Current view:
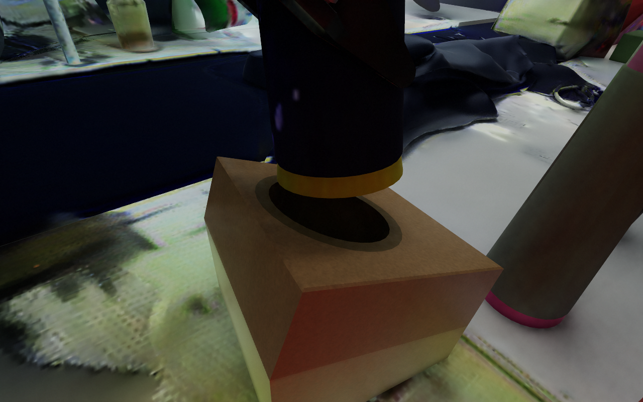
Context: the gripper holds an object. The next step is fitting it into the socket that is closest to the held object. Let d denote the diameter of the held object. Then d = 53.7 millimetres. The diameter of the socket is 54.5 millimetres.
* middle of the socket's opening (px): x=330, y=207
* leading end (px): x=339, y=170
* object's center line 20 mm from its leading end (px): x=336, y=124
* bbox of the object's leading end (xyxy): [276, 150, 402, 198]
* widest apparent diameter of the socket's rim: 127 px
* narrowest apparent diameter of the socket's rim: 48 px
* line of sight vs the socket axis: 68°
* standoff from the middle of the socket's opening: 15.2 mm
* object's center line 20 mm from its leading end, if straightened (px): x=355, y=126
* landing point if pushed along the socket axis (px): x=327, y=201

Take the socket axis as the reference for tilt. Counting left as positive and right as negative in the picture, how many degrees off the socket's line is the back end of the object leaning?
21°

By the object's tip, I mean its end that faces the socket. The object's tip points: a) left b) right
b

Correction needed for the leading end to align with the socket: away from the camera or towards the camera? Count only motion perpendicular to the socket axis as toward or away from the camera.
towards

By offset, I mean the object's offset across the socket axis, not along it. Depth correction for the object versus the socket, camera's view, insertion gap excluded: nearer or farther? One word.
nearer

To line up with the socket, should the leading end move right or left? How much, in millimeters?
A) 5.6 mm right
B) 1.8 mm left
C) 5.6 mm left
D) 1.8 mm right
D

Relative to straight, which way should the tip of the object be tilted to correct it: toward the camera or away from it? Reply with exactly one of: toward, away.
toward

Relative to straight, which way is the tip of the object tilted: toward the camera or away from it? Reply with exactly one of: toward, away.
away
